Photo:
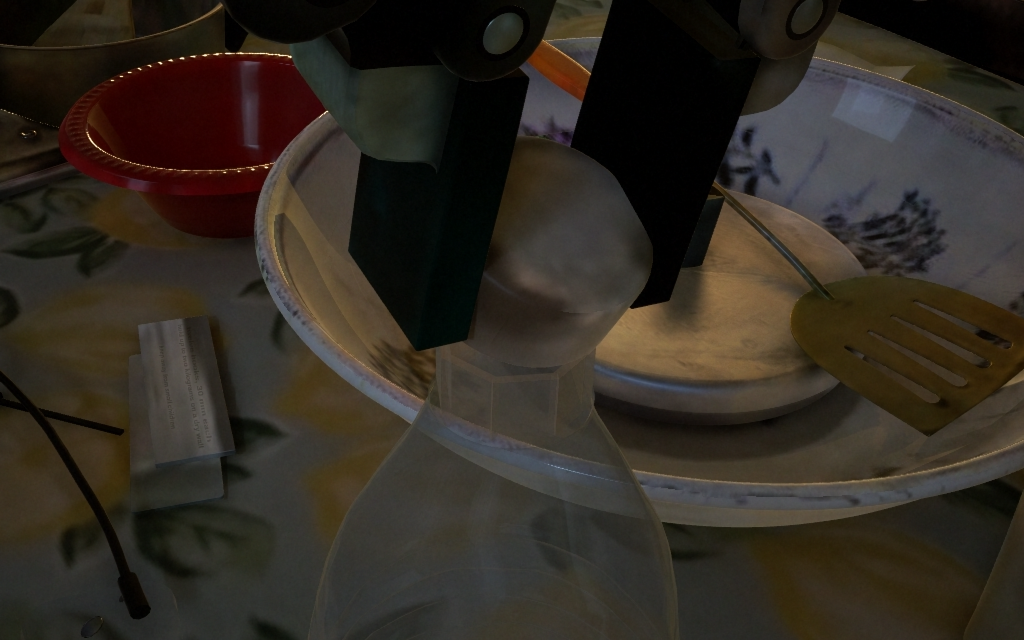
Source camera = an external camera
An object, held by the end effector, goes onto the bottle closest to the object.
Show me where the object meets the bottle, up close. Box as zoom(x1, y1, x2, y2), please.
zoom(270, 120, 670, 520)
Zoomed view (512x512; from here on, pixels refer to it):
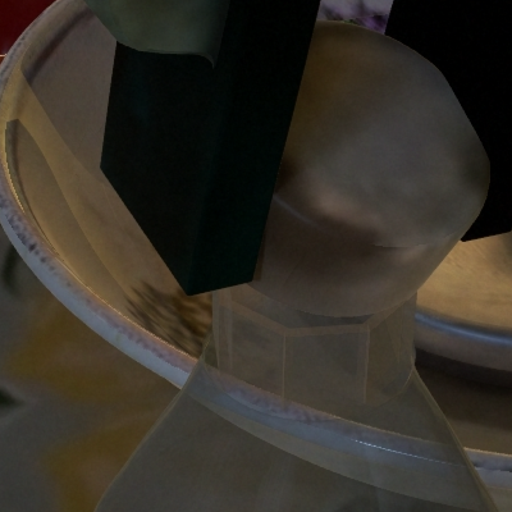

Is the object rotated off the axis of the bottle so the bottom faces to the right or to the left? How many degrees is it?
19° left

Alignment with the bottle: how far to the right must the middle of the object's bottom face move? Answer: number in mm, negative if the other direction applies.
0.4

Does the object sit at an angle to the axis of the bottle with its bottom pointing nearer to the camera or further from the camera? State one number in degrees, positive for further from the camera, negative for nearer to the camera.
19

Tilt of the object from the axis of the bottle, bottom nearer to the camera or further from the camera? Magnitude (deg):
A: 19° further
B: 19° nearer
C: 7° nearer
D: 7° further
A

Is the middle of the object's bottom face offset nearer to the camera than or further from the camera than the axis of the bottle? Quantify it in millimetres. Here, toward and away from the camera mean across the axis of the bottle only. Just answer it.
2.6 mm nearer

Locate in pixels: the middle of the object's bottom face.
(311, 205)

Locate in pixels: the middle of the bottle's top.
(312, 273)

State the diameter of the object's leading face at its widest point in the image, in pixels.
273

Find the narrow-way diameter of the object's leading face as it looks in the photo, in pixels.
203

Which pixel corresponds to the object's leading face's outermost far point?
(329, 106)

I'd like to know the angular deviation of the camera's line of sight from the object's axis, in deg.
41

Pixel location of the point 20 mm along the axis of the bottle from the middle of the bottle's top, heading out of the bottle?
(318, 114)

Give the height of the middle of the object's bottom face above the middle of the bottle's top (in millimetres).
10.7

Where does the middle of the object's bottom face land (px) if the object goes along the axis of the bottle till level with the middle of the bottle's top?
(308, 287)

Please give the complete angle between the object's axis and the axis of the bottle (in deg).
27
